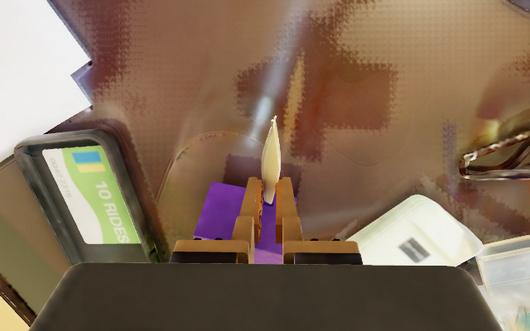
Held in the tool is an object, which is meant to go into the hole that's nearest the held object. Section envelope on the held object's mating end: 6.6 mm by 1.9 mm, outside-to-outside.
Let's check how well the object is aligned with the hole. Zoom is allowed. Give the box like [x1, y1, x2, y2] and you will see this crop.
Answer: [210, 170, 310, 270]
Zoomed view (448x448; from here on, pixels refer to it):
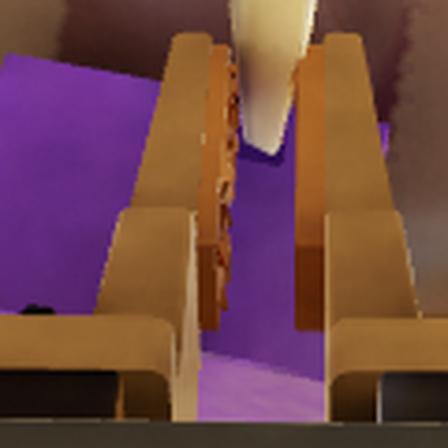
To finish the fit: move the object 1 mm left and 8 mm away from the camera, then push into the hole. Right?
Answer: Not yet. Turn the object 16 deg counterclockwise, as seen from its tail end. Then make that move, and slide it straight in.
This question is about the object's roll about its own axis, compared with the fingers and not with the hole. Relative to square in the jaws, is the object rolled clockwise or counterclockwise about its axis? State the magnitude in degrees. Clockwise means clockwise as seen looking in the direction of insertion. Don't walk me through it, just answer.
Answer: clockwise, 27 deg
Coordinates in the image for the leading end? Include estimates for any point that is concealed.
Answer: [261, 143]
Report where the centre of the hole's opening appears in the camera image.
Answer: [251, 144]
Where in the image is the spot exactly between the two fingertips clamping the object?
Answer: [268, 83]
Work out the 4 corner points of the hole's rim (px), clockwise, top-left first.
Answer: [219, 122], [290, 135], [282, 167], [211, 153]
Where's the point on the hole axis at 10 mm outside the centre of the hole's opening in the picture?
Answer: [251, 108]
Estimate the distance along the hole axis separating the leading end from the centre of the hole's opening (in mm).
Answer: 16 mm
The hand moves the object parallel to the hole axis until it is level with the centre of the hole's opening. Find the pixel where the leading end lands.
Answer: [260, 201]
